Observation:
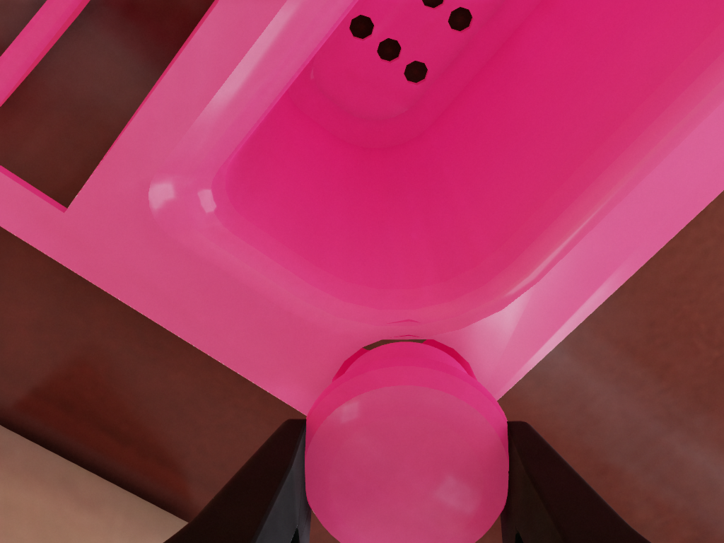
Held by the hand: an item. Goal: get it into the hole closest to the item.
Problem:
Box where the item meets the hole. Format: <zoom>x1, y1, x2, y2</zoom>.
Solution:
<zoom>210, 183, 570, 543</zoom>
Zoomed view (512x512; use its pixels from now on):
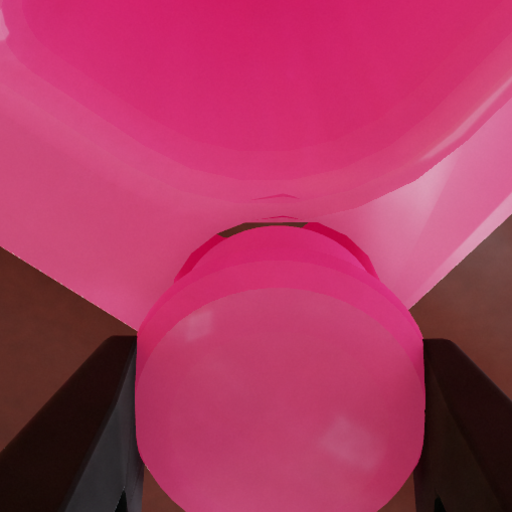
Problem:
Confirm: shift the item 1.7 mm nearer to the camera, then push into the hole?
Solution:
No. That move goes the wrong way. Swing the item's back end 4.2° to the right and 10.3° further from the camera, pivoting on its leading end. Shift the item 1.7 mm further from the camera. Then slide it straight in.
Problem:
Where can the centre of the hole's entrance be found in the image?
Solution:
[275, 304]
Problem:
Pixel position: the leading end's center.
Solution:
[278, 319]
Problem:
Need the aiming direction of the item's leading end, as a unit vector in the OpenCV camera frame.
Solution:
[0.05, -0.31, 0.95]
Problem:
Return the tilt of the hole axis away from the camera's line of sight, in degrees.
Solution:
36.8
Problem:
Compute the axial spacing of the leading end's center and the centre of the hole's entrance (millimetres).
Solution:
5.0
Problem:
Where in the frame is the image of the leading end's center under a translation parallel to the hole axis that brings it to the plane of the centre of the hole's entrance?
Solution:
[274, 292]
